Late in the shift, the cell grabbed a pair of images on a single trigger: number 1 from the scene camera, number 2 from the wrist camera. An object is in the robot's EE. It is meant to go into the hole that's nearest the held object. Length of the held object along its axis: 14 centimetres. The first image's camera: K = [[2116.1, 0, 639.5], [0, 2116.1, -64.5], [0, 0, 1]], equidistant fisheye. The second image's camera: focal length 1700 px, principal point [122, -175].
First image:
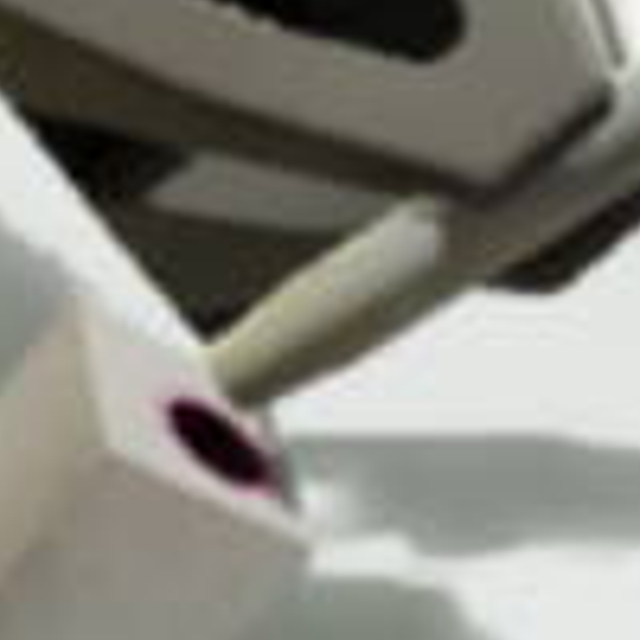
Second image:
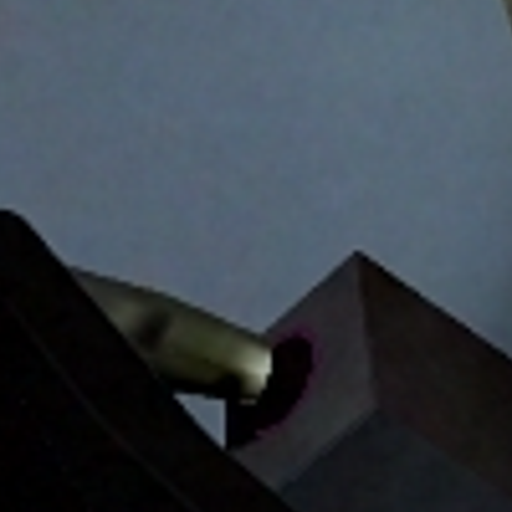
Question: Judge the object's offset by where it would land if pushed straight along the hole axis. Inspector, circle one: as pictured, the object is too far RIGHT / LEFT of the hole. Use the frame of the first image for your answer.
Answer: Left
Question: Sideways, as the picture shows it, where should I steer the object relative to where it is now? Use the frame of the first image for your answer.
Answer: Further right
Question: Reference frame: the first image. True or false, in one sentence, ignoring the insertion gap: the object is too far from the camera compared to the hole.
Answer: True, it is too far from the camera.
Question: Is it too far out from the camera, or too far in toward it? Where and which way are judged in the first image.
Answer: Too far out from the camera, 1.4 mm.
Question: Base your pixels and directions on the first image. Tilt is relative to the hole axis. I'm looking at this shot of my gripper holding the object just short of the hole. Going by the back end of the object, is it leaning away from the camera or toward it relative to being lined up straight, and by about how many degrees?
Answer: Away from the camera, 11.1°
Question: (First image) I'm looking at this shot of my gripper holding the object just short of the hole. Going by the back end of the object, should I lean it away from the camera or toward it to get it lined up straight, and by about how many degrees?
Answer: Toward the camera, 11.1°
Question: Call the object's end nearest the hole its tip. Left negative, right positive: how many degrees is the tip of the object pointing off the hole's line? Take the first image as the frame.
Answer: -16.9°
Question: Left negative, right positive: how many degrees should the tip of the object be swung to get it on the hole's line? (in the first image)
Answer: 16.9°
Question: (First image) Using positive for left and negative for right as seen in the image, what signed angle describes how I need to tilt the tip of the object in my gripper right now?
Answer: -16.9°
